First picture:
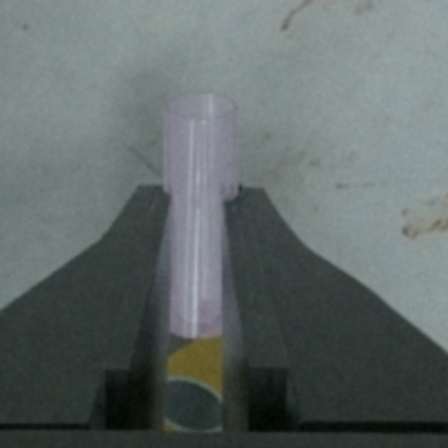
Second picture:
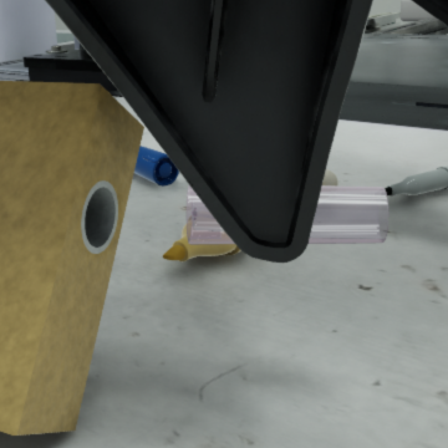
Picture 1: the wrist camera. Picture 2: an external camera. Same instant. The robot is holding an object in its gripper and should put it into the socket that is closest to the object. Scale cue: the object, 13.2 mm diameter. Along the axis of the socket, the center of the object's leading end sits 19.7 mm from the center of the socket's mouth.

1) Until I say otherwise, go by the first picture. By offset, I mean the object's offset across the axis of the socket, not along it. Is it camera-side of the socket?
Yes.

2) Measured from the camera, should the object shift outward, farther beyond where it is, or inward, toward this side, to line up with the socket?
Outward

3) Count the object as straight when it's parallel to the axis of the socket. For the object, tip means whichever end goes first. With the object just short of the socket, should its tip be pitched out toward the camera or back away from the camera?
Out toward the camera

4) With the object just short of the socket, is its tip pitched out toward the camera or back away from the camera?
Back away from the camera

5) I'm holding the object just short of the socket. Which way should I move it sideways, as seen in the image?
Right.

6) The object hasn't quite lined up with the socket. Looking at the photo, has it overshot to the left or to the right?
It has overshot to the left.

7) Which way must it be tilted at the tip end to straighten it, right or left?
left

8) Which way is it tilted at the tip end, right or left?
right
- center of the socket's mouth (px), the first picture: (189, 405)
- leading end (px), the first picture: (199, 317)
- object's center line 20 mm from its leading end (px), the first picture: (200, 217)
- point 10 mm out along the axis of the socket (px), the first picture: (206, 362)
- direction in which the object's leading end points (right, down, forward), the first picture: [-0.03, 0.90, 0.44]
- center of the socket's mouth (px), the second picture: (100, 217)
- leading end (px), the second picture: (188, 214)
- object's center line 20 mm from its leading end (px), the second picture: (283, 214)
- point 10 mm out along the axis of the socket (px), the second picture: (140, 222)
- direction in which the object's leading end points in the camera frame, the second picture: [-0.98, 0.00, 0.19]
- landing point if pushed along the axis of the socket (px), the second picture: (110, 204)
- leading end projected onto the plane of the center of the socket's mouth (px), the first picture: (165, 404)
